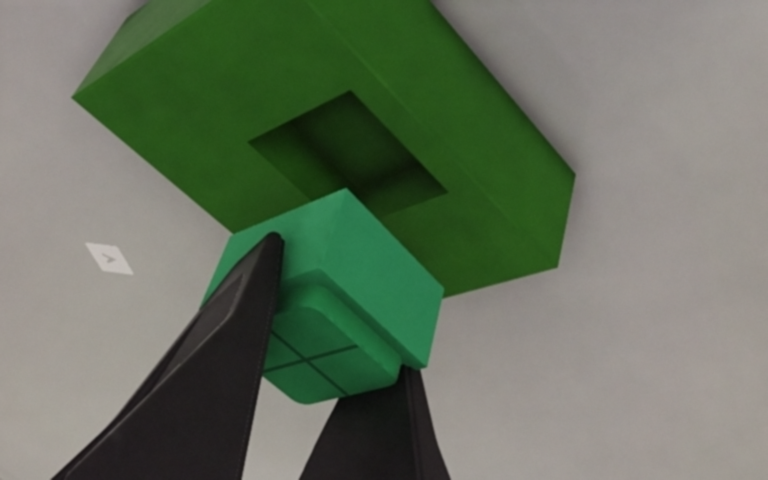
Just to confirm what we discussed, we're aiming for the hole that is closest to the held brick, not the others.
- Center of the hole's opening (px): (346, 166)
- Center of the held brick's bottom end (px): (336, 261)
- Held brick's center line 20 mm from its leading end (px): (310, 342)
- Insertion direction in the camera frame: [0.26, -0.76, 0.59]
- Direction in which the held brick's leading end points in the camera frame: [0.21, -0.74, 0.64]
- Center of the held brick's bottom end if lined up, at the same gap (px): (301, 280)
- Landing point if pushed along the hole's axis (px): (380, 145)
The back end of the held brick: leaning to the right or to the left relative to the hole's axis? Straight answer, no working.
Right
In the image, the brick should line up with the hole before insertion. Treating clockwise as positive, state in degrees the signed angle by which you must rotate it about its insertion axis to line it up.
-3°
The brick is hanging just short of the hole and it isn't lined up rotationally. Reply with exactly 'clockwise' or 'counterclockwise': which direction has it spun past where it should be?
clockwise
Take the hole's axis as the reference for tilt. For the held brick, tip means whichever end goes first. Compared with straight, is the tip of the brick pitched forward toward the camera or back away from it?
The tip is pitched back away from the camera.
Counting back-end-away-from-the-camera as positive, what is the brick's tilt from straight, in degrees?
-3 degrees
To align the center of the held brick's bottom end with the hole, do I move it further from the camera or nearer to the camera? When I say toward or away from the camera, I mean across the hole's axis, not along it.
Further
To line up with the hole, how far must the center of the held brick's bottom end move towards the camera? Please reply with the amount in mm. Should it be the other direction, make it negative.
-11.3
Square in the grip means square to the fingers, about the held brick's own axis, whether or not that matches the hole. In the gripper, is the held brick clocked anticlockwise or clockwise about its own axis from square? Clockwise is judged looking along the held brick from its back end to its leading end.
Clockwise
